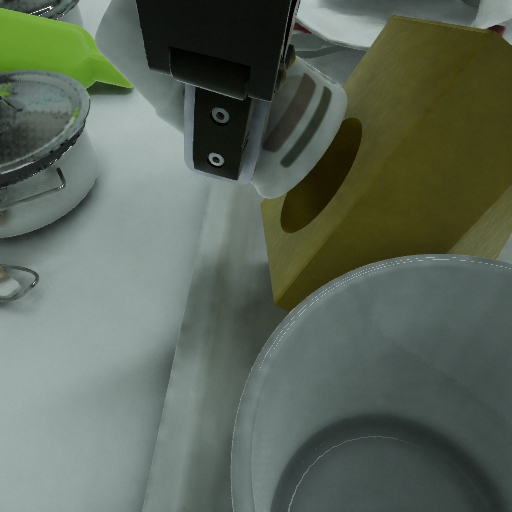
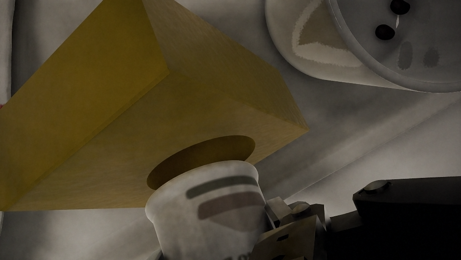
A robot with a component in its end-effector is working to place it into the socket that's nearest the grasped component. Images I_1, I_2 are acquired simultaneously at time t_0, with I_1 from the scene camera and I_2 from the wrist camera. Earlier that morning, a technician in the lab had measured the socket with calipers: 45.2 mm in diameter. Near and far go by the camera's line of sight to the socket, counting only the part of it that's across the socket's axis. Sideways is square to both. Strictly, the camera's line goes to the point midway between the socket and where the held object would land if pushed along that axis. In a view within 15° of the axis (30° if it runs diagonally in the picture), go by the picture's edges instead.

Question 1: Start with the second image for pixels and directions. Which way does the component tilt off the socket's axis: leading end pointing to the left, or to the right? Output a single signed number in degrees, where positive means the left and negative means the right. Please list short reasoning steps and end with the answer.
Leading end at (202, 190)
20 mm back along its center line: (220, 241)
If it were straight, that would be at (221, 242)
The difference has a component of 0.3 px to the left
At about 2.89 px/mm, that's 0.3 / 2.89 = 0.1 mm
Its back end leans asin(0.1 / 20) = 0° that way
Final answer: 0
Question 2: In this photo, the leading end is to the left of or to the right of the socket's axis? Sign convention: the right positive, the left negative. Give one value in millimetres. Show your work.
Leading end at (202, 190), socket at (202, 165)
Gap along the axis ≈ 10.9 mm
Pushed straight in, it lands at (192, 165)
Its miss has a component of 9.3 px to the left
Scale that way ≈ 2.58 px/mm
Offset = 9.3 / 2.58 = 3.6 mm
Final answer: -3.6
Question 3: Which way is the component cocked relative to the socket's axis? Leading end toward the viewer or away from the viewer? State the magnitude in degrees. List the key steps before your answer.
If it were straight, the component would be seen about 74° from end-on
It's seen about 69° from end-on
Its back end leans 74 - 69 = 5° toward the viewer, so its leading end points away from the viewer
Final answer: 5° away
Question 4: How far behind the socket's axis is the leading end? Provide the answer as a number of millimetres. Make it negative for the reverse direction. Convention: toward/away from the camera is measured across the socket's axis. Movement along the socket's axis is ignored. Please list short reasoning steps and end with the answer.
The second image: leading end at (202, 190), socket at (202, 165)
The first image: leading end at (301, 144), socket at (317, 175)
Let g be the gap along the axis, d the offset away from the second image's camera, and s the offset to the right in the second image
s ≈ -3.6 mm
In the second image it looks 8.7 mm out along the axis: 0.94 g + 0.34 d = 8.7
In the first image it looks -5.7 mm across the axis (down is positive): 0.71 d + 0.7 s = -5.7
Solving: g = 10.9 mm, d = -4.5 mm
Final answer: -4.5
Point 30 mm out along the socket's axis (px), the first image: (244, 129)
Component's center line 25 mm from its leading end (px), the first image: (242, 99)
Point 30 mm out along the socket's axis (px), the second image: (230, 238)
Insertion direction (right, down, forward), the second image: [-0.37, -0.84, 0.39]
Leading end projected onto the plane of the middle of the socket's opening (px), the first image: (327, 161)
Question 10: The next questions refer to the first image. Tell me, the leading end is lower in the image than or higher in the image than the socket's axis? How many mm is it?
5.7 mm higher
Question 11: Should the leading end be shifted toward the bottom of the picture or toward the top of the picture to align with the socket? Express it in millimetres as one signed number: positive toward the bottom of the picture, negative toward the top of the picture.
5.7
